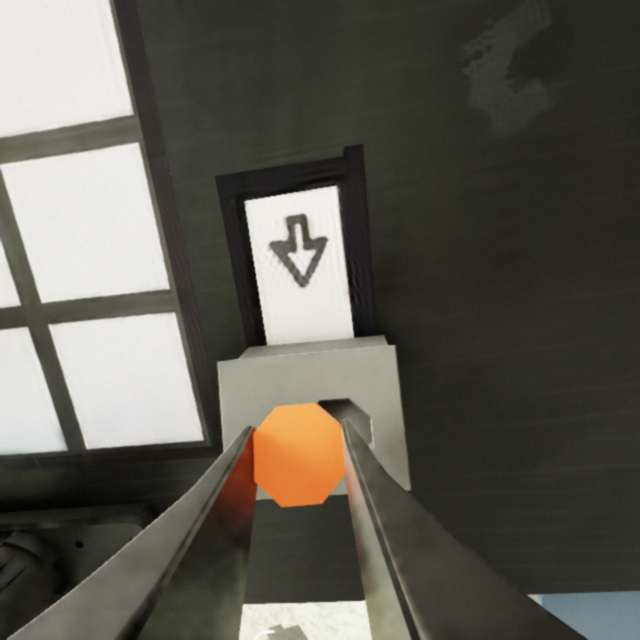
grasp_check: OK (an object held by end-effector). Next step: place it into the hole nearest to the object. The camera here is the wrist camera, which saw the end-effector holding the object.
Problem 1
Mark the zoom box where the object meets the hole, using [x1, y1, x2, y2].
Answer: [170, 310, 400, 540]
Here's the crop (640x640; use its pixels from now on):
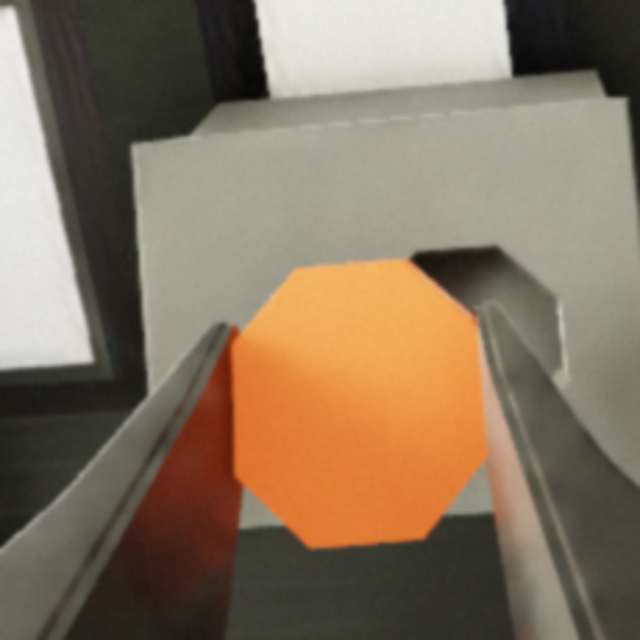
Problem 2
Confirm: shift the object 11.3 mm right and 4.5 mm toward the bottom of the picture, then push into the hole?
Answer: No. Tilt the object's back end 4 degrees left and 9 degrees toward the bottom of the picture, pivoting on its leading end. Then make that move, and slide it straight in.
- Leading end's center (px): (369, 377)
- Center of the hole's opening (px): (465, 347)
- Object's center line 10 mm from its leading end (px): (364, 387)
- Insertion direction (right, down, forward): [0.08, 0.07, 0.99]
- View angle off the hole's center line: 14 degrees
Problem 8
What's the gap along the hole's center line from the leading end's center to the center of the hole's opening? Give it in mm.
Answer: Can't tell exactly from nearly end-on: probably 20 to 38 mm. A look from the side would help.
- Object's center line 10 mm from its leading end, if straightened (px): (358, 401)
